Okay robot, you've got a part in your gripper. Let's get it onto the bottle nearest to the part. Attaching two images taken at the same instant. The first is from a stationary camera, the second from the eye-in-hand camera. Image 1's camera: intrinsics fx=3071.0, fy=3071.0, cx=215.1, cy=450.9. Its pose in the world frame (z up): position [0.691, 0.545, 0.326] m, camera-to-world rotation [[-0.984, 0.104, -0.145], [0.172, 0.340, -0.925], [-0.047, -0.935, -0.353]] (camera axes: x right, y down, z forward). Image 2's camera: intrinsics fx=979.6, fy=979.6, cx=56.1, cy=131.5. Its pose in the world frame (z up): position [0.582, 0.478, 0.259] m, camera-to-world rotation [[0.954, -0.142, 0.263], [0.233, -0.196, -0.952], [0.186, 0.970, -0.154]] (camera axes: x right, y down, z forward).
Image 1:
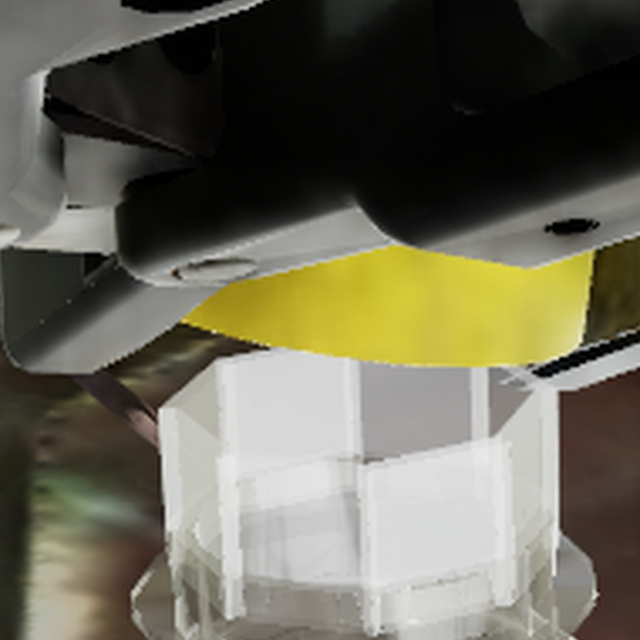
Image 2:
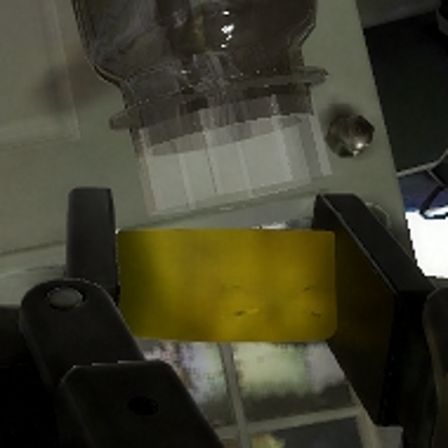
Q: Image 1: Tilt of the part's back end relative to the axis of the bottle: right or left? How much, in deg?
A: right, 9°
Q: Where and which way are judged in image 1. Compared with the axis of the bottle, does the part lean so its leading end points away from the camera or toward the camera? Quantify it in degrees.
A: toward, 6°
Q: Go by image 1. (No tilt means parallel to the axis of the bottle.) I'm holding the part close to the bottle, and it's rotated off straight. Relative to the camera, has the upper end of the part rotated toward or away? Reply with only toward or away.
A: away
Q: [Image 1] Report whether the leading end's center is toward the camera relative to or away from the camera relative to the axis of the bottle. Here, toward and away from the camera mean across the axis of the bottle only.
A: away
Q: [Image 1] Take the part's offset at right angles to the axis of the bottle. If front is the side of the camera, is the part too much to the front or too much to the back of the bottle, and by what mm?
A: Too much to the back, 6 mm.
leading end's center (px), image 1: (351, 310)
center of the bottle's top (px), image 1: (356, 396)
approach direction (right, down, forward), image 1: [0.05, 0.93, 0.35]
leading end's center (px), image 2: (223, 232)
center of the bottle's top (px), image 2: (237, 197)
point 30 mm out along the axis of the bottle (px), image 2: (280, 392)
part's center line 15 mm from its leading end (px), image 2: (225, 327)
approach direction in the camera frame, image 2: [-0.19, -0.97, 0.15]
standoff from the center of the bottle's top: 5 mm
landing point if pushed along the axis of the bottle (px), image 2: (217, 202)
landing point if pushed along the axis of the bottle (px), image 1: (353, 370)
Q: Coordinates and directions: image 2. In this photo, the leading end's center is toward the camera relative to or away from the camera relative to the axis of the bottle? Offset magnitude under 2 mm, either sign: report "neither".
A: away
